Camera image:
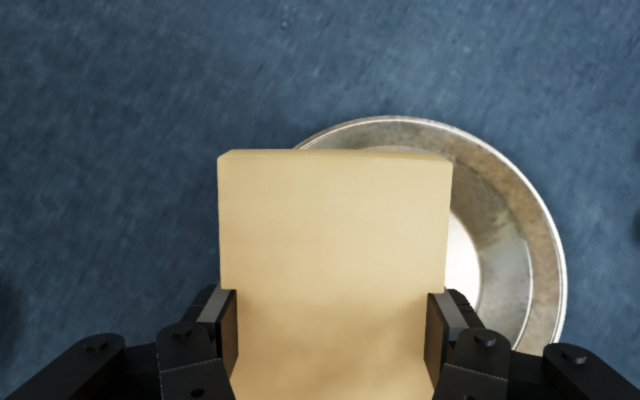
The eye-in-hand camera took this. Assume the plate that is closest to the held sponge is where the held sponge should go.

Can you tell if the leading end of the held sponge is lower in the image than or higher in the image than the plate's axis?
higher
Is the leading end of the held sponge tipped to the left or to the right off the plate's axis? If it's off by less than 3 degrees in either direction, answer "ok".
ok
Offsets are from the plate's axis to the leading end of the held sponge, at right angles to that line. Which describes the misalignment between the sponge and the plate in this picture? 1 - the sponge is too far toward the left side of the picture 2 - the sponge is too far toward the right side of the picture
1
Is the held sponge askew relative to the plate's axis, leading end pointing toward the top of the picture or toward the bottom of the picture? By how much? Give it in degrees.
12 degrees up
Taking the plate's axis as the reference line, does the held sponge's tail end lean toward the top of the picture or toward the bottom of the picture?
down
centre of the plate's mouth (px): (394, 283)
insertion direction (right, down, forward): [0.04, 0.01, 1.00]
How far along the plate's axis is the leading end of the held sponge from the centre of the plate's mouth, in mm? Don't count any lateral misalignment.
Unclear when looking along the axis: about 7 to 26 mm. A side view would help.
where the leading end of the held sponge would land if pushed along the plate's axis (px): (332, 281)
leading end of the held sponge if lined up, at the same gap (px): (401, 294)
